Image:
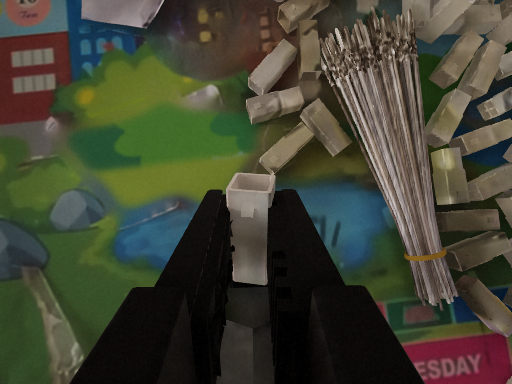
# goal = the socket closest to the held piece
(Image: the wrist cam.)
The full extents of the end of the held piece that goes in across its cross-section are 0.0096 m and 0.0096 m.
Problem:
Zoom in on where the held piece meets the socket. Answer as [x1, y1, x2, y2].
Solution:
[140, 140, 350, 350]
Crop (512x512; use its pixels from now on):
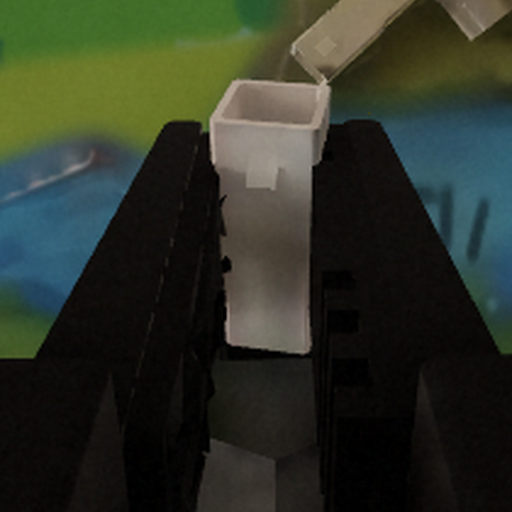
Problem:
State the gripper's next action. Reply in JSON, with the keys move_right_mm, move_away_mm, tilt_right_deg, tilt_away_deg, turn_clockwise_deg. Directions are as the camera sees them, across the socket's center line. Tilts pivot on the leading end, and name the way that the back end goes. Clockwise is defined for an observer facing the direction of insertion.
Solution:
{"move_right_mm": -0.3, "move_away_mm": 2.2, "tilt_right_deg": 0, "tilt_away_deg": 17, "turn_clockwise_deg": -11}
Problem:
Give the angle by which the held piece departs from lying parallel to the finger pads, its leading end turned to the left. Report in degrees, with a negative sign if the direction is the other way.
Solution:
0
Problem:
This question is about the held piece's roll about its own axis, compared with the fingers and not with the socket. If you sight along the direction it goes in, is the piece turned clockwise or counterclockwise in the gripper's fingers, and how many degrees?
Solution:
Clockwise, 10 degrees
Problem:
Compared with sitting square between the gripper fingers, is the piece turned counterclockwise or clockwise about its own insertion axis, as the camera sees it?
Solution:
Clockwise
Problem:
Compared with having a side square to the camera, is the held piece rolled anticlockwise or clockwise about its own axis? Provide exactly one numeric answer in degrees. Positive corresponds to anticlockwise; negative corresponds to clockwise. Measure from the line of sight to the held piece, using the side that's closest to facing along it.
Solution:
-11
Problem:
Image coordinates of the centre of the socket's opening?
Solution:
(271, 331)
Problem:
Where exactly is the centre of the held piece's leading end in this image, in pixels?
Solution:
(274, 319)
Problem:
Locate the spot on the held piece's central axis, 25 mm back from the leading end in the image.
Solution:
(273, 112)
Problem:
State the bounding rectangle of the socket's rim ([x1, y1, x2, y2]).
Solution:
[214, 307, 330, 360]
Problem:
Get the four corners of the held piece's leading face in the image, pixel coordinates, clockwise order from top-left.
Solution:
(243, 288), (319, 297), (309, 355), (225, 344)
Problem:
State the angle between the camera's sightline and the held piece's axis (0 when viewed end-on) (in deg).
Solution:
47°
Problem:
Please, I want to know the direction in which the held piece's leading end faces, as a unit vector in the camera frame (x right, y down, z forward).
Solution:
[0.00, 0.89, 0.45]
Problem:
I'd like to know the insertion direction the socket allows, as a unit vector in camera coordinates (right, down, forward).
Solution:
[0.01, 0.99, 0.17]
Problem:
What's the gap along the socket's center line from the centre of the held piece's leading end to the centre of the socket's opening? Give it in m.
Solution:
0.003 m
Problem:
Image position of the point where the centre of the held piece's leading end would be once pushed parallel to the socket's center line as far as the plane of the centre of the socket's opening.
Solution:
(274, 341)
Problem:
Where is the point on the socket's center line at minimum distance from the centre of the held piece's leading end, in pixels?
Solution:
(271, 310)
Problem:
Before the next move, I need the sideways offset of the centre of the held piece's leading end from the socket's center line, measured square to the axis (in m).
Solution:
0.002 m
